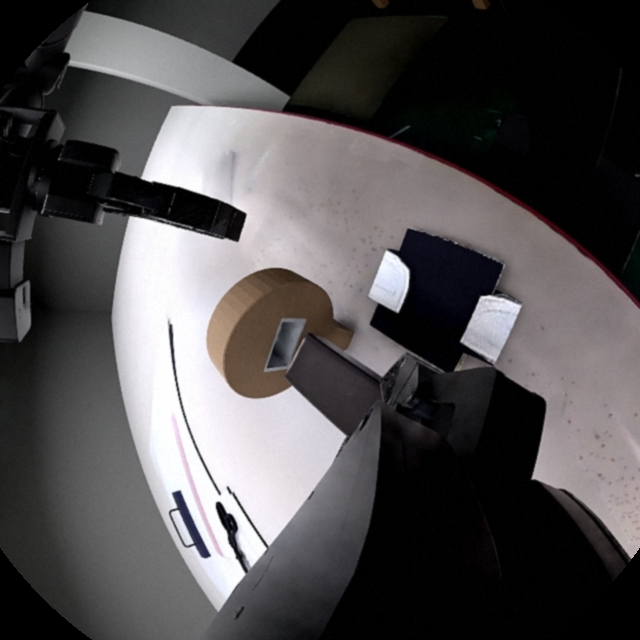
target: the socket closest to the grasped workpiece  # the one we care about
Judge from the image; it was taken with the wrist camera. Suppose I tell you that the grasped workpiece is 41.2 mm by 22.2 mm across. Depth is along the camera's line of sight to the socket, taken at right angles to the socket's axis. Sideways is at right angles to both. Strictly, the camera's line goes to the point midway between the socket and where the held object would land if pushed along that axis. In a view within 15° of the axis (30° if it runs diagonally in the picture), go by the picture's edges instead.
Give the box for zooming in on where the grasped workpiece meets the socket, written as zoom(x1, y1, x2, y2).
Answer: zoom(210, 270, 400, 460)
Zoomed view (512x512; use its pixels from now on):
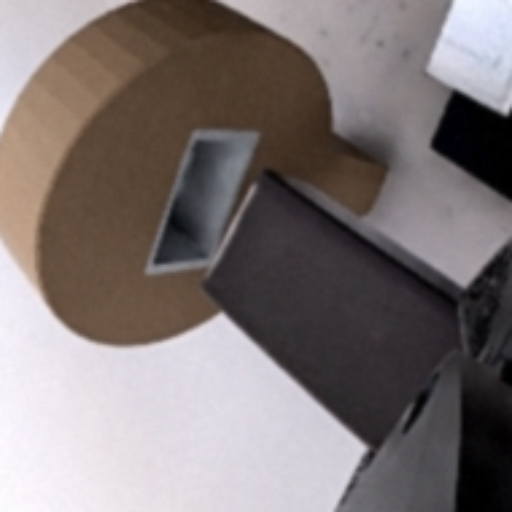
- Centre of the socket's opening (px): [202, 203]
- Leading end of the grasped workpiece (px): [253, 234]
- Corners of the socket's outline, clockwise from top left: [194, 140], [253, 141], [208, 258], [151, 265]
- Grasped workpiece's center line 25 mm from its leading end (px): [306, 278]
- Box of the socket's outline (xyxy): [151, 140, 253, 265]
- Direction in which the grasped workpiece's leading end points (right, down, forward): [-0.62, -0.39, 0.68]
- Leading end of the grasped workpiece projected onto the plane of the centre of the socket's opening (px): [221, 207]
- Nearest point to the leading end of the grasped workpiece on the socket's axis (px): [234, 231]
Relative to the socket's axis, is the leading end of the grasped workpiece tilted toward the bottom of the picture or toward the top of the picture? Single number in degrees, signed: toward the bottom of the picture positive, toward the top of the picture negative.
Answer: 0.4
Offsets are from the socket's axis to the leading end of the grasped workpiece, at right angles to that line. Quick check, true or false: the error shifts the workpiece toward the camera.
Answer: False
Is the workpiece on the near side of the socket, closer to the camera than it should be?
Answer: No
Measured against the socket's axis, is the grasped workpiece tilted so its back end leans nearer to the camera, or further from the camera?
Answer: Nearer
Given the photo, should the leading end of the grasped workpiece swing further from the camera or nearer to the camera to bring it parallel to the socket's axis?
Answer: Nearer
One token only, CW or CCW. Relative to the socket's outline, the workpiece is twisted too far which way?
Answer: CW
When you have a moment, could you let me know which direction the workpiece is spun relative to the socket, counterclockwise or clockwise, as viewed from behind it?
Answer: Clockwise
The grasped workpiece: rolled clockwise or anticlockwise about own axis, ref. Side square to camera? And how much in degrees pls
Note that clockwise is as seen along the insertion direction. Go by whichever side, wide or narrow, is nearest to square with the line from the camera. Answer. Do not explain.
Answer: 17.2° anticlockwise
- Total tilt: 6.8°
